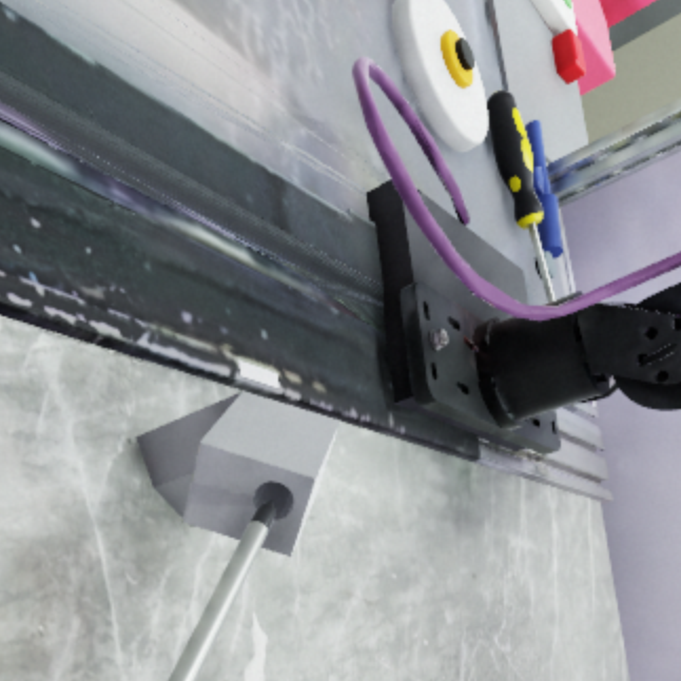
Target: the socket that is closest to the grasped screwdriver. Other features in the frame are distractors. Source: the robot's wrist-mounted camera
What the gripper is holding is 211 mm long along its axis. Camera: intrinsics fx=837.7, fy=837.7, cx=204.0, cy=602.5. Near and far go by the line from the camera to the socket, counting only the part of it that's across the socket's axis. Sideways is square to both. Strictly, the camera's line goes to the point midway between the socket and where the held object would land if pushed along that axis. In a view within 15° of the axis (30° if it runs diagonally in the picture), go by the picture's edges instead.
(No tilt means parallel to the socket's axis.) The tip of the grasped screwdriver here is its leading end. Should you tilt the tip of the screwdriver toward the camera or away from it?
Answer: away
